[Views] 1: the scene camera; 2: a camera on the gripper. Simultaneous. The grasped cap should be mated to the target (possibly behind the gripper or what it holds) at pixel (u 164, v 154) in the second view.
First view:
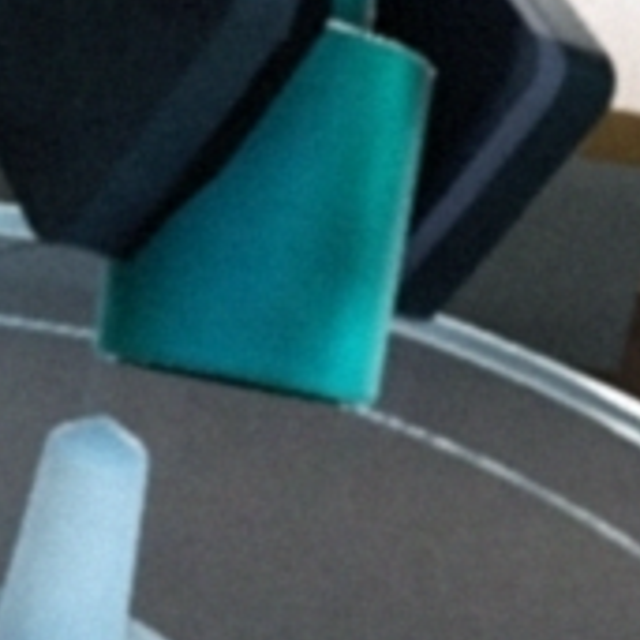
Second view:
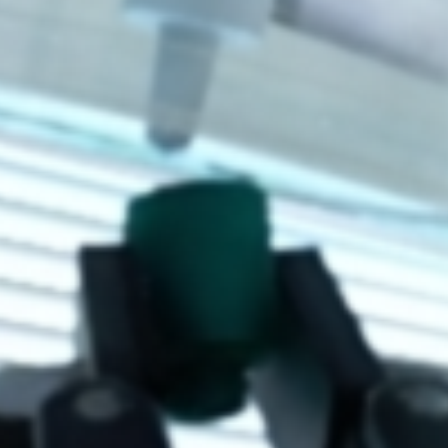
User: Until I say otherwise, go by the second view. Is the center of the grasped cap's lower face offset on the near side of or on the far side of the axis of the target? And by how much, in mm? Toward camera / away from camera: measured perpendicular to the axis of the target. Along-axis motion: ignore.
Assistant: 4.9 mm to the far side
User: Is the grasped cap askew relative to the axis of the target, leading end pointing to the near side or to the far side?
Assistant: Far side
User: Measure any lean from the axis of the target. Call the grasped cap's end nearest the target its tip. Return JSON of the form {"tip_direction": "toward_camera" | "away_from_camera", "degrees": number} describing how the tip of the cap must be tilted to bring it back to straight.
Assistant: {"tip_direction": "toward_camera", "degrees": 18.5}
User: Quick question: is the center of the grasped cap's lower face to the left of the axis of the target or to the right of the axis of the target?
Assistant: Right
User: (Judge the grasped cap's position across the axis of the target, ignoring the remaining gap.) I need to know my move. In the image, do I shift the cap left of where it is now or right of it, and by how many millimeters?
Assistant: Left of it, 4.8 mm
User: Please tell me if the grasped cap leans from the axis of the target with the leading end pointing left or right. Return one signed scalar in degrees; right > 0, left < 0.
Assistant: -13.8
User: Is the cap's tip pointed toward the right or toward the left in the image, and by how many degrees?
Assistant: Toward the left, 13.8°
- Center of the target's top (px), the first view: (102, 424)
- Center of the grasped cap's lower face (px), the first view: (231, 383)
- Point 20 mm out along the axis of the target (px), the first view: (168, 106)
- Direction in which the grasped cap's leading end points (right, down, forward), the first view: [-0.17, 0.97, -0.18]
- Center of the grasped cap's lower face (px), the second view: (195, 199)
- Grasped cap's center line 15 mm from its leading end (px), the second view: (200, 317)
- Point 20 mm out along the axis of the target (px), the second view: (128, 317)
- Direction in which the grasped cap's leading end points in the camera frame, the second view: [0.00, -0.94, 0.34]
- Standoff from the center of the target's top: 4.3 mm
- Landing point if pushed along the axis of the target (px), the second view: (203, 165)
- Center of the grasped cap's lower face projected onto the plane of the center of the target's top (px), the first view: (216, 451)
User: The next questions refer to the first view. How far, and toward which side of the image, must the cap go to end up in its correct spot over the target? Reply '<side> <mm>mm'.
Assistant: left 6.9mm
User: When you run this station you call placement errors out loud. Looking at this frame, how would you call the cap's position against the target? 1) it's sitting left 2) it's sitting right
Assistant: 2
